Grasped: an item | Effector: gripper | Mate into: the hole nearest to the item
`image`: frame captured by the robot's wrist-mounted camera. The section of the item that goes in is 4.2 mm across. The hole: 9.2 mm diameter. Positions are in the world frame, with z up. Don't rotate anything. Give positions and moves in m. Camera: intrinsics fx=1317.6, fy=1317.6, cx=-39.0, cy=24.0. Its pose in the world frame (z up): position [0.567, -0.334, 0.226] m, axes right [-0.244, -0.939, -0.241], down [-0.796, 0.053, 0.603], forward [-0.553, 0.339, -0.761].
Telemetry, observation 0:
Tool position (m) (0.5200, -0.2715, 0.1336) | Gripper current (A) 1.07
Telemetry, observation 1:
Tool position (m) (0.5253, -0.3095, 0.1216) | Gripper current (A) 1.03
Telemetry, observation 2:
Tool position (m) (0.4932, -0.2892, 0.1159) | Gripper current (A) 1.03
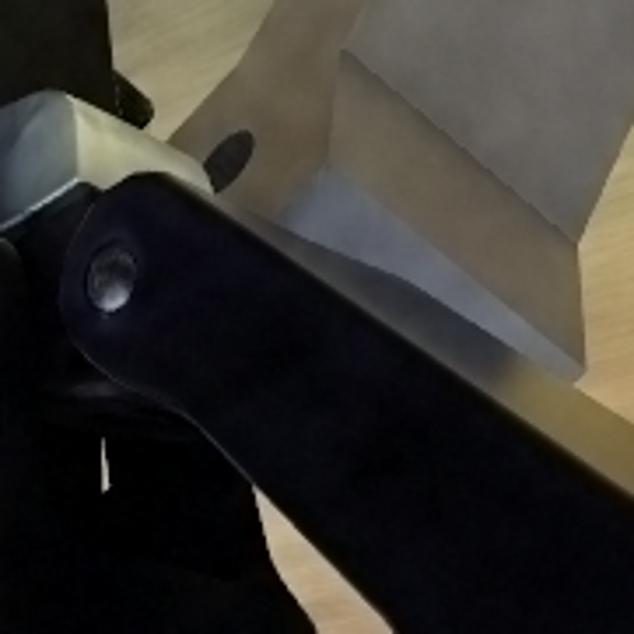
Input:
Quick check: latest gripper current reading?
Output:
1.03 A

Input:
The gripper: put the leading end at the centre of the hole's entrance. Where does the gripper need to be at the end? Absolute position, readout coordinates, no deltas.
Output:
(0.4820, -0.2961, 0.1109)
